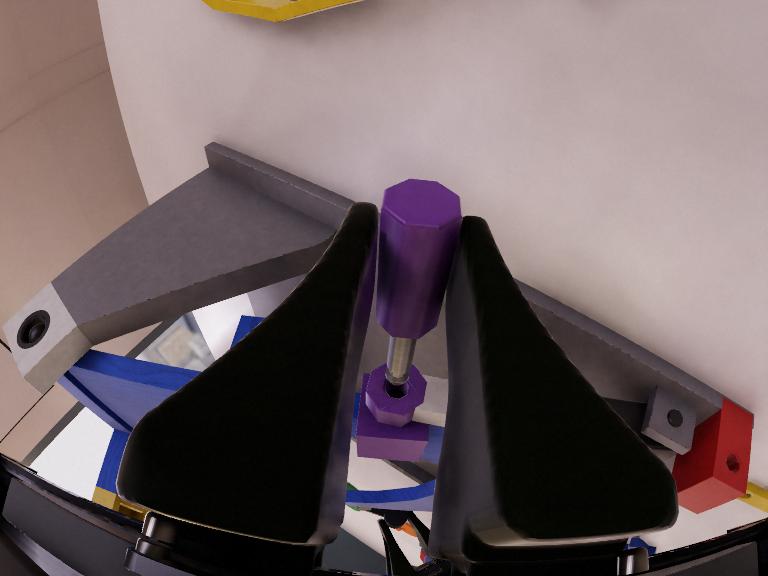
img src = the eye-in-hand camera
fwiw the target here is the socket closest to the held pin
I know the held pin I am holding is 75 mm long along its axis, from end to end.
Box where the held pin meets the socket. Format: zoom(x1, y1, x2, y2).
zoom(330, 310, 460, 440)
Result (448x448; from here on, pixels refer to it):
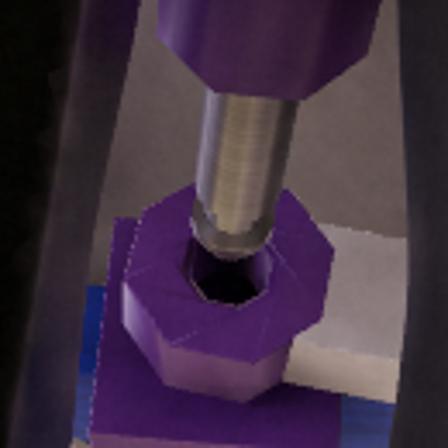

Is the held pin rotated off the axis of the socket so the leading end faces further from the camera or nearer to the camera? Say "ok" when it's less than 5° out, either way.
ok

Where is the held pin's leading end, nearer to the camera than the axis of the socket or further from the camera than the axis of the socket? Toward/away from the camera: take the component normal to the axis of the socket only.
nearer

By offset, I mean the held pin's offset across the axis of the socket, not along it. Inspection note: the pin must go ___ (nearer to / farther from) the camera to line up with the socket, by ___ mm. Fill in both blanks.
Farther from, 3.6 mm
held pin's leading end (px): (229, 242)
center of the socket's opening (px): (231, 265)
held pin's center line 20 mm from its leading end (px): (245, 137)
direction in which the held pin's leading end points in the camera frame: [-0.04, 0.65, 0.76]
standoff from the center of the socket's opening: 11.8 mm
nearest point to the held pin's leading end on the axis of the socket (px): (238, 212)
